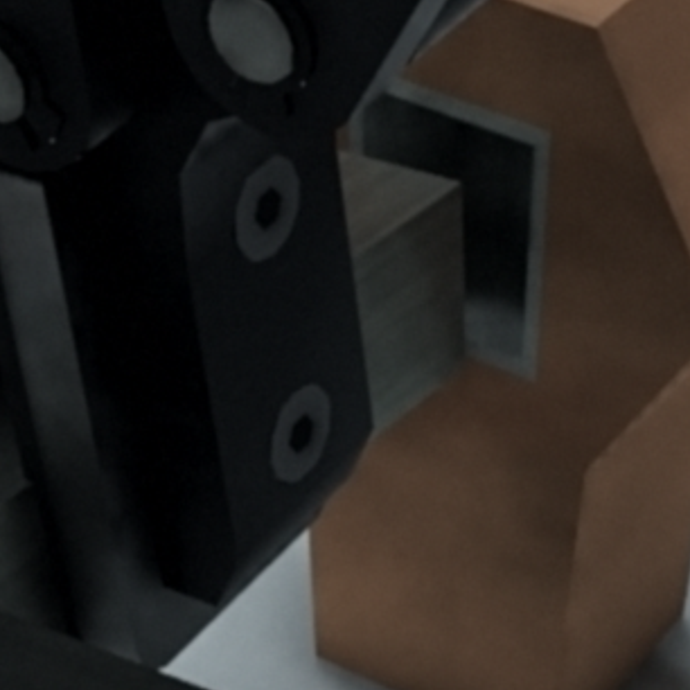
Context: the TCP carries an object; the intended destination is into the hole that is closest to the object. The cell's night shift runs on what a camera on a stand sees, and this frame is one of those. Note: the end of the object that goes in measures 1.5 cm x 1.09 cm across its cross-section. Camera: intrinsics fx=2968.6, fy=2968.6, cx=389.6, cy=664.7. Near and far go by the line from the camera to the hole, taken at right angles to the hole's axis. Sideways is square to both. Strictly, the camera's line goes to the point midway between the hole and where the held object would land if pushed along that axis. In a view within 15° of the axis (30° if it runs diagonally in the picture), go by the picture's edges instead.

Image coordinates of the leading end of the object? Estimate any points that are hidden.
(404, 256)
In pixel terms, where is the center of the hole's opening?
(444, 224)
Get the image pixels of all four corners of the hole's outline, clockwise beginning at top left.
(363, 84), (534, 145), (522, 360), (360, 297)
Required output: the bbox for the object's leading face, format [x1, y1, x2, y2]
[339, 146, 468, 365]
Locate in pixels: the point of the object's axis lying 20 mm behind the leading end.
(243, 372)
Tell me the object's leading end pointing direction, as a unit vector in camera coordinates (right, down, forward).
[0.56, -0.49, 0.67]
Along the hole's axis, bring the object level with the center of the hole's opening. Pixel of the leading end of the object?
(445, 222)
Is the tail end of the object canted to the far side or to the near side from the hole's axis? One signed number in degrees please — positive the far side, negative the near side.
-3
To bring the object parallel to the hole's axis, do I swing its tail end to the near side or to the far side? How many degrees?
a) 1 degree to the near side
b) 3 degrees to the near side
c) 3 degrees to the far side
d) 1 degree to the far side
c
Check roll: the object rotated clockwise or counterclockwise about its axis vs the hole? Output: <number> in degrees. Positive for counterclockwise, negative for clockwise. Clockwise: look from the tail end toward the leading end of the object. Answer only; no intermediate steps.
6
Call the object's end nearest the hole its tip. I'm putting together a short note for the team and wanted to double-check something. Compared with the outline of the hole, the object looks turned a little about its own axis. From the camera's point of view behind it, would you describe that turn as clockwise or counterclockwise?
Counterclockwise
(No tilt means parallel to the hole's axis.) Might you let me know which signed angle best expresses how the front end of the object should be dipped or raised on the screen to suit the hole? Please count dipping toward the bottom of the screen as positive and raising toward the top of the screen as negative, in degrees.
-3°
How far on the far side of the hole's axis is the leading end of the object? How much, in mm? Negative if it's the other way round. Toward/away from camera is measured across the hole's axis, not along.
-0.2
